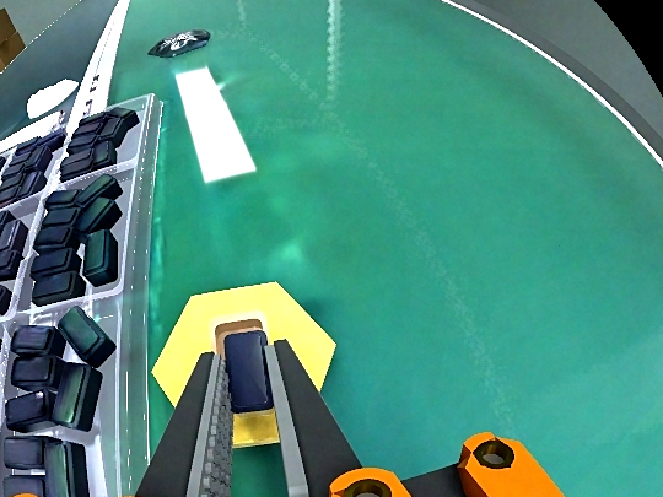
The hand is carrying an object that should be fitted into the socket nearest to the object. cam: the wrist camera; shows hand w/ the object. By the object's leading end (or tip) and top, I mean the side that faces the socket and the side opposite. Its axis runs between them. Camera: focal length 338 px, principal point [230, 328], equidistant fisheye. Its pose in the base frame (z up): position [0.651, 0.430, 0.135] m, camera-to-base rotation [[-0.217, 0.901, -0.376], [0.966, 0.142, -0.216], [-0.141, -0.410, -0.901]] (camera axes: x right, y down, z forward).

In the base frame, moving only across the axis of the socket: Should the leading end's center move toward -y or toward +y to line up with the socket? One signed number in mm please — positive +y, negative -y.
-5
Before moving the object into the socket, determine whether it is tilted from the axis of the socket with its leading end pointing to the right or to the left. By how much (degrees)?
right, 1°
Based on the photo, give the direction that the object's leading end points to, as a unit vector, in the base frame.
[-0.01, 0.02, -1.00]
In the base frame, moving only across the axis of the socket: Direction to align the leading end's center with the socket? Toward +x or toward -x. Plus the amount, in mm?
-x, 7 mm
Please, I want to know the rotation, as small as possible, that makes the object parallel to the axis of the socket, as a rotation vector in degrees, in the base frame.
[-1, -1, 0]
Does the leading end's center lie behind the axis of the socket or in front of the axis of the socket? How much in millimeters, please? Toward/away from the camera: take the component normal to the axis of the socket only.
in front, 9 mm
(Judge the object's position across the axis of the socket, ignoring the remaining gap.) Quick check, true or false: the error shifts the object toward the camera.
True
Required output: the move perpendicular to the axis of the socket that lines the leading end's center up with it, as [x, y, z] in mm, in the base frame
[-7.3, -5.2, 0.0]
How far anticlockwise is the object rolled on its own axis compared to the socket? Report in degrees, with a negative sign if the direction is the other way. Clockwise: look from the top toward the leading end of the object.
-1
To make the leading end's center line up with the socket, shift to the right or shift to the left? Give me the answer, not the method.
left
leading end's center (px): [251, 379]
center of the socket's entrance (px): [242, 358]
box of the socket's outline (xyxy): [214, 317, 273, 403]
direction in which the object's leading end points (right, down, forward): [0.16, 0.40, 0.90]
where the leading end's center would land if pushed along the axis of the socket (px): [252, 380]
